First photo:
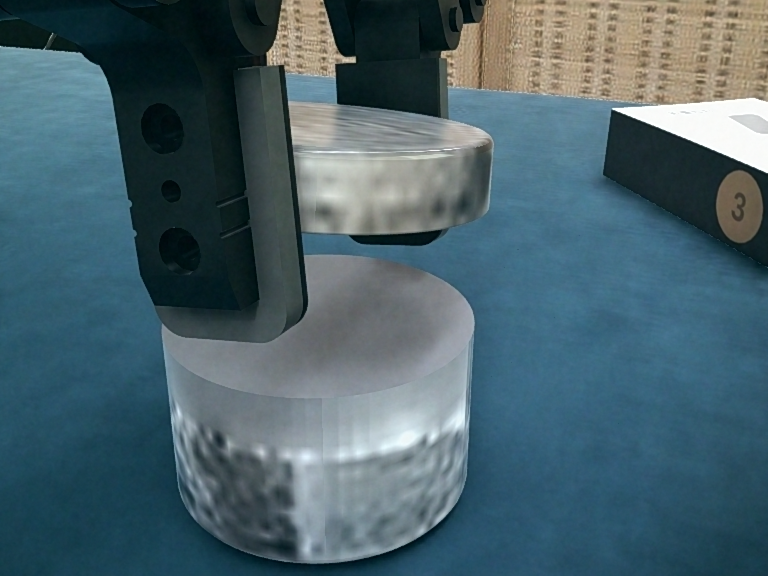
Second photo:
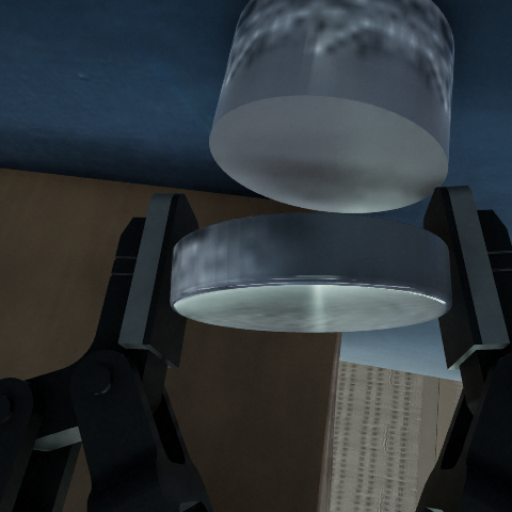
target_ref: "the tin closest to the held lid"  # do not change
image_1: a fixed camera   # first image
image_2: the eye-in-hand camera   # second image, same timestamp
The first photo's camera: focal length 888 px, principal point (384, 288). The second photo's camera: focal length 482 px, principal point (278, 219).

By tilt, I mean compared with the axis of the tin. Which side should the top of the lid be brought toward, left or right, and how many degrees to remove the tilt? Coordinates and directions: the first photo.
Left, 5°
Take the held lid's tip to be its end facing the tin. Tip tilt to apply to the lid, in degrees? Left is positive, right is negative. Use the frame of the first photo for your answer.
-5°
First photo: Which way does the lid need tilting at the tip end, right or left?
Right
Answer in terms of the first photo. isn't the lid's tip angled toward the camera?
yes
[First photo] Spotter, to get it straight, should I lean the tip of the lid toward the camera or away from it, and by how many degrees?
Away from the camera, 7°
